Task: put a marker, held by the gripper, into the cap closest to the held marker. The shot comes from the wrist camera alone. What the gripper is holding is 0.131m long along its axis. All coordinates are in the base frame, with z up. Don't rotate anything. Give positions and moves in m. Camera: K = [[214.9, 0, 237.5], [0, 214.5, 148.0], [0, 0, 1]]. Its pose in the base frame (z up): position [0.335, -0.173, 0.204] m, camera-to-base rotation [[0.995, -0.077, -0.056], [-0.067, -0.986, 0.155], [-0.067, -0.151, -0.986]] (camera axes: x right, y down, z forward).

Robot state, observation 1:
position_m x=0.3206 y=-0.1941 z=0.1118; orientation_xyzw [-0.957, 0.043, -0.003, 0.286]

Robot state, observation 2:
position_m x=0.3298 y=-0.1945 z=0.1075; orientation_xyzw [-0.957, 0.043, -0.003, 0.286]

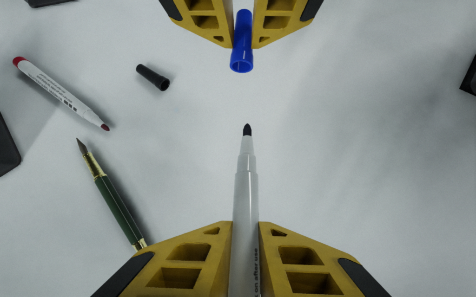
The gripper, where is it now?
x=0.3298 y=-0.1945 z=0.1075
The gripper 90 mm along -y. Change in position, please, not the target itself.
x=0.0000 y=-0.0900 z=0.0000
